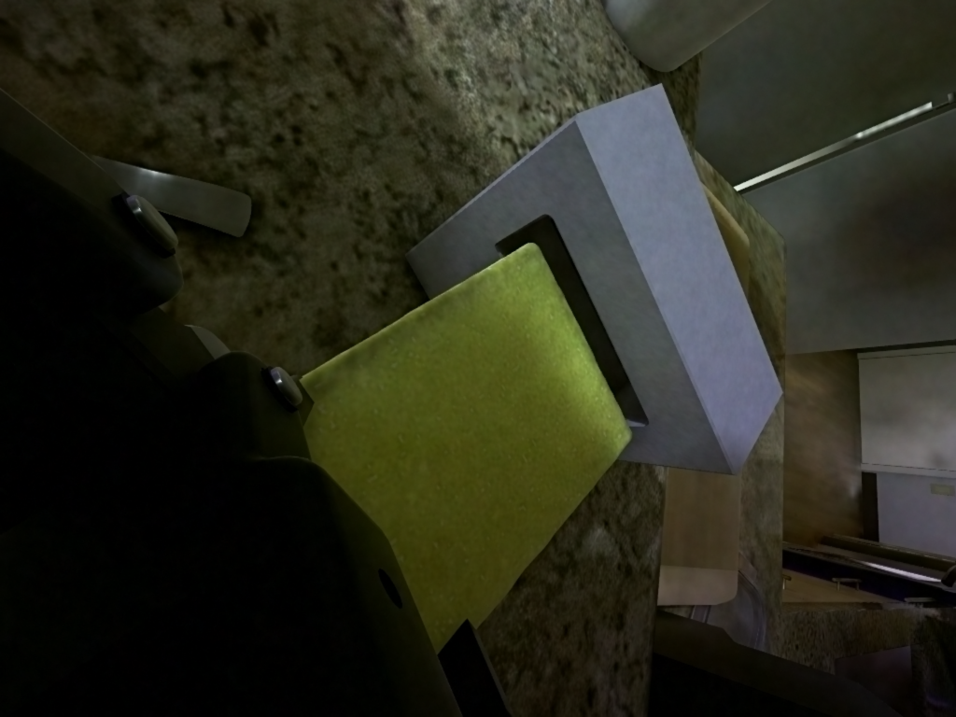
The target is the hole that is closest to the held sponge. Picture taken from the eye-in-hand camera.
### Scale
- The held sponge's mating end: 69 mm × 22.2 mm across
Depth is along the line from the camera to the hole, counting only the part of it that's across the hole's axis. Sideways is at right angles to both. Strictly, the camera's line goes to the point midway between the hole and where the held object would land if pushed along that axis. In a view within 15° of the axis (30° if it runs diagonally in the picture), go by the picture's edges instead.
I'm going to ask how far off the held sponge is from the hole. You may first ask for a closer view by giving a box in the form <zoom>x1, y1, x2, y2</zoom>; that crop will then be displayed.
<zoom>160, 110, 660, 610</zoom>
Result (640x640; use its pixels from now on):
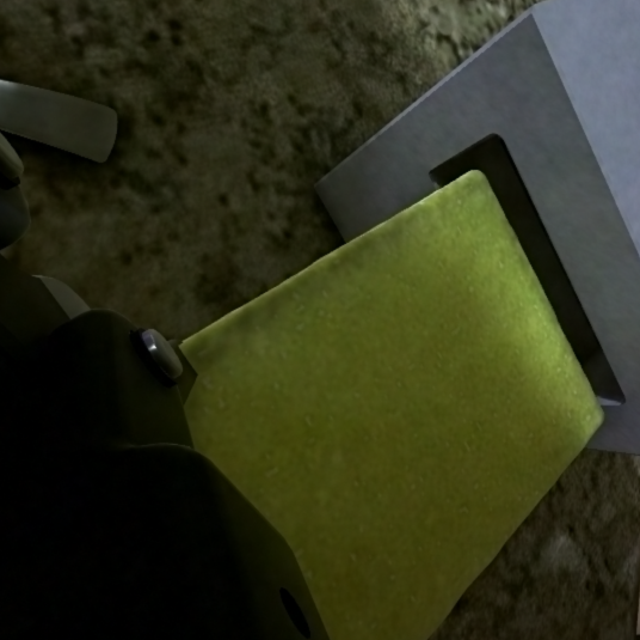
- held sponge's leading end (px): (518, 303)
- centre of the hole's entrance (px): (526, 285)
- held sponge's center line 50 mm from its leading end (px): (374, 428)
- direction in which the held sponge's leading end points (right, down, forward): [0.69, -0.52, 0.51]
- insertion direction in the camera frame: [0.69, -0.51, 0.51]
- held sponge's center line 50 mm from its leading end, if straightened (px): (374, 427)
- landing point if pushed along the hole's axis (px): (531, 292)

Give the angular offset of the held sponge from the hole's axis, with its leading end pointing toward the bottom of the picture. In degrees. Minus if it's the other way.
-0.2

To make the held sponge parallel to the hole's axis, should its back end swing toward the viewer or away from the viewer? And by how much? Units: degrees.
toward, 0.4°

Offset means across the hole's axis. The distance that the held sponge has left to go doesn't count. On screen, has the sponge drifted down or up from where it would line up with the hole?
Down

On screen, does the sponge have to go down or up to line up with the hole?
Up

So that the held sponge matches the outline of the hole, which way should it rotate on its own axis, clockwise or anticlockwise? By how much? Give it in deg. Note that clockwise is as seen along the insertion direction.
clockwise, 1.0°
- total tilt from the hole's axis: 0.4°
